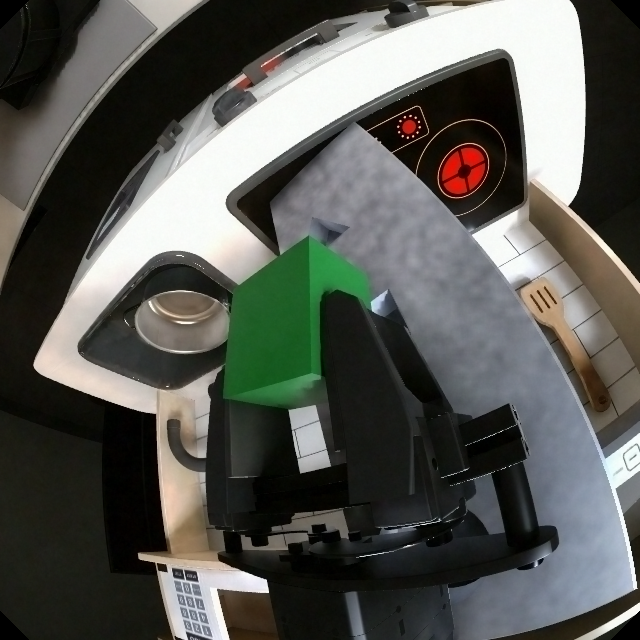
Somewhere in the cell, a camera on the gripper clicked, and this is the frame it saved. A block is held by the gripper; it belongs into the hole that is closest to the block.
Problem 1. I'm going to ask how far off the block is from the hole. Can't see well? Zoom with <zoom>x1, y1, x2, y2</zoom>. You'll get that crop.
<zoom>170, 170, 470, 470</zoom>
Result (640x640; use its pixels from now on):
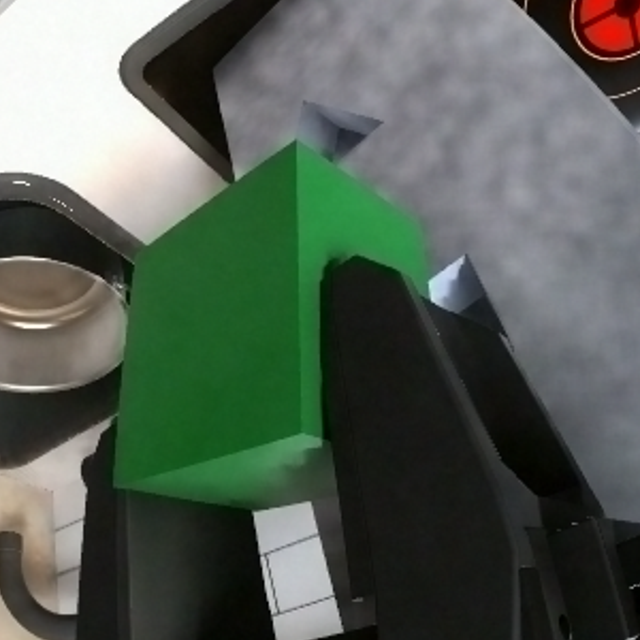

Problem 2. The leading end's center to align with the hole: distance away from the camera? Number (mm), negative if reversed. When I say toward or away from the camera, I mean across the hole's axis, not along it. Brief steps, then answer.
Leading end at (336, 374), hole at (417, 403)
Gap along the axis ≈ 25.6 mm
Pushed straight in, it lands at (426, 408)
Its miss has a component of 10.0 px towards the camera
Scale that way ≈ 4.37 px/mm
Offset = 10.0 / 4.37 = 2.3 mm
=> +2.3

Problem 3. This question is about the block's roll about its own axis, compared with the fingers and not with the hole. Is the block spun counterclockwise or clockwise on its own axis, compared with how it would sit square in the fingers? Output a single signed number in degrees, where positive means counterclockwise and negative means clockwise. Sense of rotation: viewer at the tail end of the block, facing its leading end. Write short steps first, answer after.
Across its leading end, its midline runs from (331, 269) to (341, 495)
Square in the fingers, that would run from (316, 278) to (358, 489)
So it's rolled about 10° clockwise
=> -10

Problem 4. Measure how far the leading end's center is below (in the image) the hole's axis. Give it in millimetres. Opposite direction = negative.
+0.2

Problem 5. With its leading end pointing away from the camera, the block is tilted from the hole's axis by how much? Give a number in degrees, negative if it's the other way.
-1

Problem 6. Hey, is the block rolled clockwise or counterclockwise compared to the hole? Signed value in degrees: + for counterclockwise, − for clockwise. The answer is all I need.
-15

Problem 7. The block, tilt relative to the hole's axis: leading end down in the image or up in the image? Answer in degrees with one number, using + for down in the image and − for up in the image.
0

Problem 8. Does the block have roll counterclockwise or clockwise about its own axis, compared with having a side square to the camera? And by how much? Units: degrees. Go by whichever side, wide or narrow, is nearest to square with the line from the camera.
counterclockwise, 31°
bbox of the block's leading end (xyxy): [256, 225, 449, 511]
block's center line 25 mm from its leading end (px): (206, 325)
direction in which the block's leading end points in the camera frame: [0.68, 0.31, 0.66]
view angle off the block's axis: 45°
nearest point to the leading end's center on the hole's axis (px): (326, 369)
